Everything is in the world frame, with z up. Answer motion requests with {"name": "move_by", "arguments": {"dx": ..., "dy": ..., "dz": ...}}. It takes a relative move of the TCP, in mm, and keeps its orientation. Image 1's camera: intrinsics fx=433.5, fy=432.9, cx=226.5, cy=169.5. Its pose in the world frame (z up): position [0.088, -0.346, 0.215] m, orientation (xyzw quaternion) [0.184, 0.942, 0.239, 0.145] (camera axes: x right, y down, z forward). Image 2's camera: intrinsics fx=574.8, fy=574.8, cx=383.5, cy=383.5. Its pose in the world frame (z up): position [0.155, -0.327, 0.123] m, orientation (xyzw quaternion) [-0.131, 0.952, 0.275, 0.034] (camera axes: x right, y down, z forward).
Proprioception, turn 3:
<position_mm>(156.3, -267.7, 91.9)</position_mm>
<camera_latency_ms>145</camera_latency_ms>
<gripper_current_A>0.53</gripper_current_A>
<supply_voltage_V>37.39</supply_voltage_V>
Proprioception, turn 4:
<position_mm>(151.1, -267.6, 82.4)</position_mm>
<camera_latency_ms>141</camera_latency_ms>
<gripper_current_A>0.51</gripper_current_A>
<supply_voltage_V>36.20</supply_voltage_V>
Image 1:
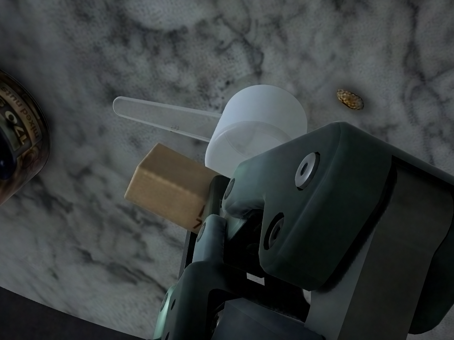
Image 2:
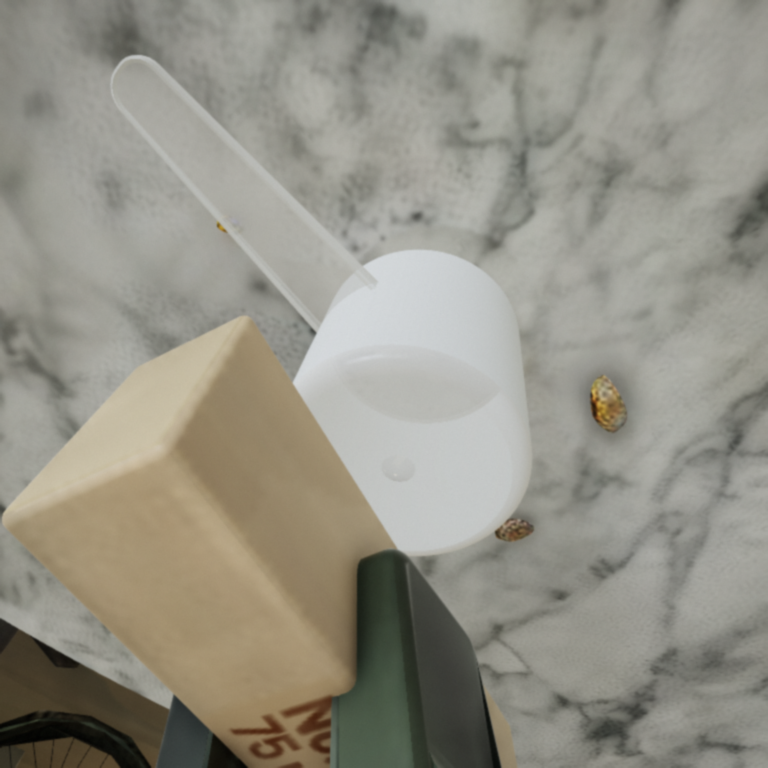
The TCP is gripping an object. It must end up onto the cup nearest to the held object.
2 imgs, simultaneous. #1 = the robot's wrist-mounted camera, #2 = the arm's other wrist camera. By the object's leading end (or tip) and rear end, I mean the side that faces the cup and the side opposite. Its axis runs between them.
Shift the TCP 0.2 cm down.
{"name": "move_by", "arguments": {"dx": 0.0, "dy": 0.0, "dz": -2.0}}
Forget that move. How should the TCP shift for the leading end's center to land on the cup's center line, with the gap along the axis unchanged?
{"name": "move_by", "arguments": {"dx": -2.9, "dy": 1.9, "dz": 0.0}}
